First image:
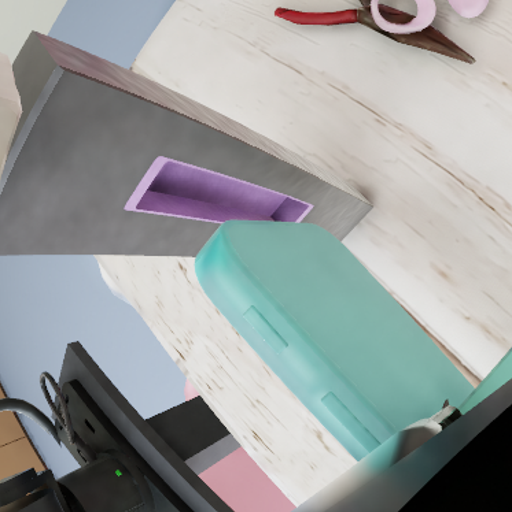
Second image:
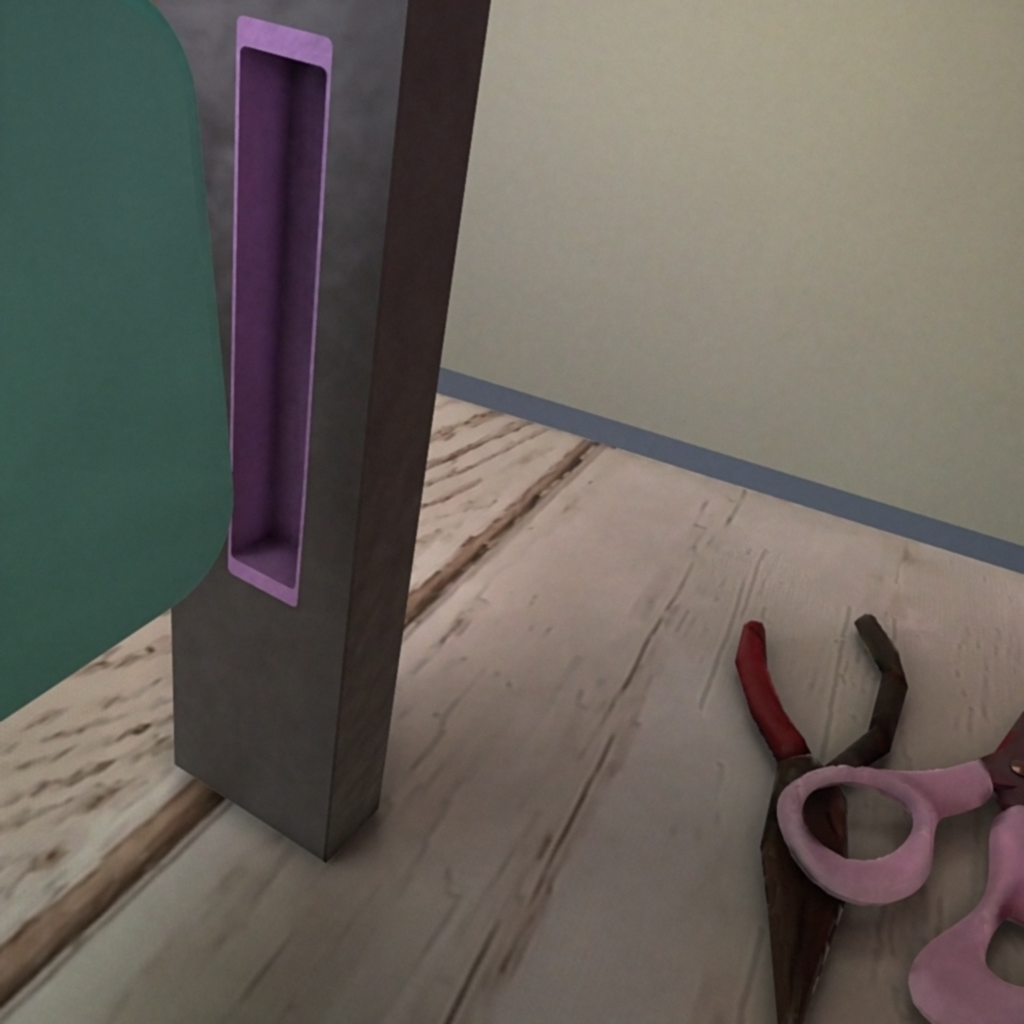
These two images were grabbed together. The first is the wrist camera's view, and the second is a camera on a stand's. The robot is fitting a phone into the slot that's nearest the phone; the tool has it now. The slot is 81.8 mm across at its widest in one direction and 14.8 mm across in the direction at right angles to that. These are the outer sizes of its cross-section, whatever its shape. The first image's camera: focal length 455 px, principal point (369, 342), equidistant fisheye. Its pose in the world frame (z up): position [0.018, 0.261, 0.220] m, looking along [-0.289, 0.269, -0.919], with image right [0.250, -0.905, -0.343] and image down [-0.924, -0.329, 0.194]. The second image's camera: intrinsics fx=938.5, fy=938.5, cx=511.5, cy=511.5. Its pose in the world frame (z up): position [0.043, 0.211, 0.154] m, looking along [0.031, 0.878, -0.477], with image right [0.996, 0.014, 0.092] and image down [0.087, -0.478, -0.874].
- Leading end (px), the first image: (268, 233)
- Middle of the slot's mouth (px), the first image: (241, 204)
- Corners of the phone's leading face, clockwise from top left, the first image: (219, 217), (318, 222), (297, 243), (190, 253)
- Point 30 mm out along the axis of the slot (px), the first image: (302, 271)
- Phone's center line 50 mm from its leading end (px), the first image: (395, 371)
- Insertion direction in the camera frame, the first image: [-0.67, -0.73, 0.10]
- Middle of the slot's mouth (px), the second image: (271, 353)
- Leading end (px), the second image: (192, 310)
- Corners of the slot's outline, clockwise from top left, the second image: (240, 44), (329, 68), (296, 591), (230, 557)
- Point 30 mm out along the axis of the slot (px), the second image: (106, 412)
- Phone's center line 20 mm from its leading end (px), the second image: (51, 366)
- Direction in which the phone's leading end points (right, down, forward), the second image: [0.54, -0.46, 0.70]
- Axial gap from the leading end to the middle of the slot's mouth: 19.5 mm
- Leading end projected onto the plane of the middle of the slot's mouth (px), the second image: (296, 281)
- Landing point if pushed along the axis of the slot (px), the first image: (226, 188)
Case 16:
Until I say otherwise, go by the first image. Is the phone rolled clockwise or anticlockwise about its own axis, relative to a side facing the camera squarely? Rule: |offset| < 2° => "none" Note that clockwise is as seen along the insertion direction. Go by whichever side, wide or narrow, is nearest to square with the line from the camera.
Anticlockwise
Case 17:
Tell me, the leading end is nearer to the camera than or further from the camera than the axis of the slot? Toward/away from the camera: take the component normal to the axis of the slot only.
Nearer
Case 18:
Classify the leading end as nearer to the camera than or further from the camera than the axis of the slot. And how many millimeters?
Nearer, 13.0 mm
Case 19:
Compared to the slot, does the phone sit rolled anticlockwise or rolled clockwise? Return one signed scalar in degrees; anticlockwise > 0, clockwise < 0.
0.3
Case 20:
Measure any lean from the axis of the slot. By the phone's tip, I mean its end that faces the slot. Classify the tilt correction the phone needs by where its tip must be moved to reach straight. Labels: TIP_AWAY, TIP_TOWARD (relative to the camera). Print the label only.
TIP_AWAY
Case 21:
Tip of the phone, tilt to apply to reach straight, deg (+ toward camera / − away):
-7.3°
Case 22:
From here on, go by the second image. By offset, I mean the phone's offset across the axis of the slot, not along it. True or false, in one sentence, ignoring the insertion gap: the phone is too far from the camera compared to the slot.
False, it is not too far from the camera.
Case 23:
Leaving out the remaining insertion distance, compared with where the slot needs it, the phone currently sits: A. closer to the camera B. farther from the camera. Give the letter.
A
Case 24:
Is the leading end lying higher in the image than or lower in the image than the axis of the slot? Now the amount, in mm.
Higher, 8.6 mm
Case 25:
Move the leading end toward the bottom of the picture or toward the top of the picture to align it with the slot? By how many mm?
Down, 8.6 mm
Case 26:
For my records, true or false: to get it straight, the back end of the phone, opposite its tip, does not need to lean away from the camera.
True
